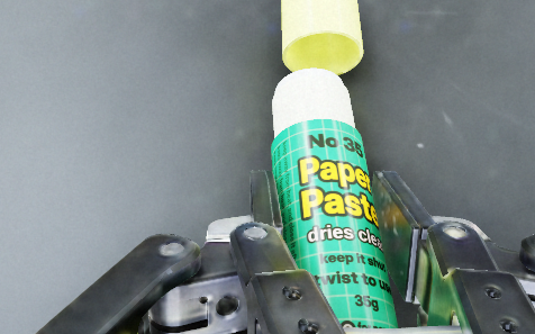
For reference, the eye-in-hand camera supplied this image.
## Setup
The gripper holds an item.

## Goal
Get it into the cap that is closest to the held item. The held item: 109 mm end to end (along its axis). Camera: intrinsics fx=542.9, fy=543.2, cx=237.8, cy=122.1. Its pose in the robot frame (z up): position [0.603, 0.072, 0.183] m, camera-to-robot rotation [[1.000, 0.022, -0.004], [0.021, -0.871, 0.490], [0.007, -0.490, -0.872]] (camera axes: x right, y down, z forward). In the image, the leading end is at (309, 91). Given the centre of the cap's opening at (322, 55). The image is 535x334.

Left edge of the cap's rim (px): (285, 58)
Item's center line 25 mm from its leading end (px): (316, 148)
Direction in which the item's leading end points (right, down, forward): [-0.01, -0.78, 0.62]
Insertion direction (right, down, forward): [0.02, -0.87, 0.49]
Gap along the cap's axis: 1.8 cm
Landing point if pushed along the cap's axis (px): (307, 50)
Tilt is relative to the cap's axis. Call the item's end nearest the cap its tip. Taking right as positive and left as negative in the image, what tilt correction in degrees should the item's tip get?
3°
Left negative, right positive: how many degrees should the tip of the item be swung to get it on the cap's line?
3°
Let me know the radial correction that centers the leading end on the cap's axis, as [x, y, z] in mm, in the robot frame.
[6.2, 0.0, -3.4]
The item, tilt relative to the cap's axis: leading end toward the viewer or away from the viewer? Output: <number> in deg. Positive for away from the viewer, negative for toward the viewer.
9
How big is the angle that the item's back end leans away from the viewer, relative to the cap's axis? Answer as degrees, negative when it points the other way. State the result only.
-9
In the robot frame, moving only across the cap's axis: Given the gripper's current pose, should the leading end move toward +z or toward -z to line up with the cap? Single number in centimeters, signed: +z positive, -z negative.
-0.3
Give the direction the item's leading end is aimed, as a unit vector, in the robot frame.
[-0.03, 0.99, -0.16]
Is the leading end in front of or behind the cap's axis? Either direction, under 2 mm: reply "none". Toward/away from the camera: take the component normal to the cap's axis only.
In front
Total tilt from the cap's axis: 10°
